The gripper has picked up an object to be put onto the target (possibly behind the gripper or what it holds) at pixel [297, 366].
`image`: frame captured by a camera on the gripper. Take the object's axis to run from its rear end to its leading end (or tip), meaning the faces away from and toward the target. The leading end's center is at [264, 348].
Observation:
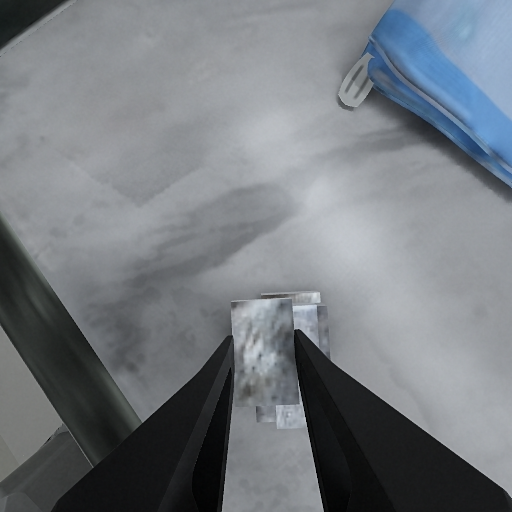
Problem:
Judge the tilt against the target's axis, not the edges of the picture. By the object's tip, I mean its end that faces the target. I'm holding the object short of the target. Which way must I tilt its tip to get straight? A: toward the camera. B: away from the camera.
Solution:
A
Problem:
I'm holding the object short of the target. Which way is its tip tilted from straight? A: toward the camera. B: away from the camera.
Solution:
B
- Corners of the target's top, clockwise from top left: [270, 306], [317, 304], [324, 427], [276, 429]
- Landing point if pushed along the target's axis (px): [263, 336]
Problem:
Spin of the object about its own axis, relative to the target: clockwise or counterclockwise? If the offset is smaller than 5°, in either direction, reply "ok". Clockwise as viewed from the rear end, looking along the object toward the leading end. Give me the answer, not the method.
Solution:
ok
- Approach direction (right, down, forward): [0.02, 0.04, 1.00]
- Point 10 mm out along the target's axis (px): [300, 374]
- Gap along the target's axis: 18.1 mm
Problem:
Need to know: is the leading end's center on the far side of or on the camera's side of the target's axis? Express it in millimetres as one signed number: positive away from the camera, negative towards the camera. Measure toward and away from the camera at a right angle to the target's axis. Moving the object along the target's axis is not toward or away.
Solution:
-21.8
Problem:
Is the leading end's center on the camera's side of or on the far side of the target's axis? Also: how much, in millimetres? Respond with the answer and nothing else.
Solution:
Camera's side, 21.8 mm
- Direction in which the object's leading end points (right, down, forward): [0.03, 0.09, 1.00]
